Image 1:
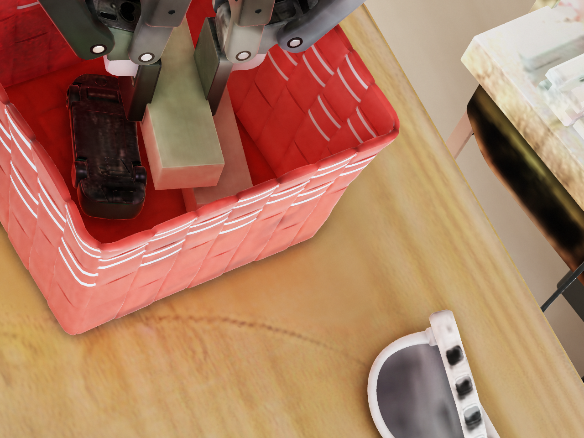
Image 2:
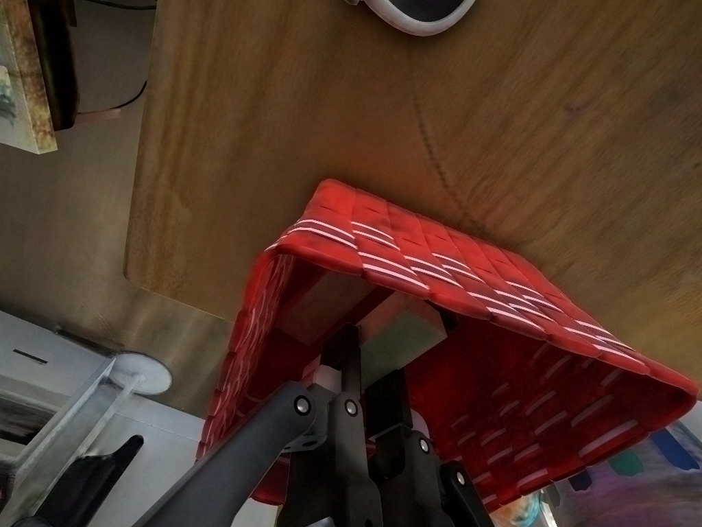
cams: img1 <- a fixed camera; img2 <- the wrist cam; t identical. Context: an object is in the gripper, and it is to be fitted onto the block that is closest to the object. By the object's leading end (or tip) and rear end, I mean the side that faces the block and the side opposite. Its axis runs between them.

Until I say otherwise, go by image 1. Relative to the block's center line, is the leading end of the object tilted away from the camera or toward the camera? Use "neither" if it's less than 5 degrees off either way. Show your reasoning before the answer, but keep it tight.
If it were straight, the object would be seen about 38° from end-on
It's seen about 38° from end-on
Its rear end leans 38 - 38 = 0°
Answer: neither

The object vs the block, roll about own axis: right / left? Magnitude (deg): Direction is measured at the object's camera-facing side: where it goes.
Right, 1 degree

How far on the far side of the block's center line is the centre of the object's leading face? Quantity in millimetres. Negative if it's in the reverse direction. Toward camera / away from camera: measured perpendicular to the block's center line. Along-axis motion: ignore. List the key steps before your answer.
Image 1: leading end at (166, 107), block at (207, 124)
Image 2: leading end at (365, 342), block at (330, 300)
Let g be the gap along the axis, d the offset away from image 1's camera, and s the offset to the right in image 1
s ≈ -18.0 mm
In image 1 it looks 0.5 mm out along the axis: 0.61 g + 0.79 d + 0.02 s = 0.5
In image 2 it looks 20.4 mm across the axis (right is positive): -0.86 d - 0.52 s = 20.4
Solving: g = 18.0 mm, d = -12.8 mm
Answer: -12.8

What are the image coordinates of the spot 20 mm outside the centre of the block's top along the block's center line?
(218, 95)

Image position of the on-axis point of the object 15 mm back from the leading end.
(173, 83)

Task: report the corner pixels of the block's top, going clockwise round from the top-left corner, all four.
(160, 52), (219, 51), (258, 200), (195, 204)

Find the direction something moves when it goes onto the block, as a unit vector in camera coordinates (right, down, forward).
[-0.27, 0.52, 0.81]

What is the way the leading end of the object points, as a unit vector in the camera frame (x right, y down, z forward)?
[-0.26, 0.52, 0.81]

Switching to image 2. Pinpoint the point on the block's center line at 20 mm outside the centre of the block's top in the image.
(326, 327)

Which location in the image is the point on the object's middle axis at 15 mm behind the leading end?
(366, 367)

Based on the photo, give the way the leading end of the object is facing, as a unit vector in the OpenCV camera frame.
[0.03, -0.55, 0.84]

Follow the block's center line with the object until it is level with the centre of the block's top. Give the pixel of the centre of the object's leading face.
(365, 317)

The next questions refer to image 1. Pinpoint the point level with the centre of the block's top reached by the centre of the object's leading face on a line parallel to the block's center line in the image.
(157, 133)
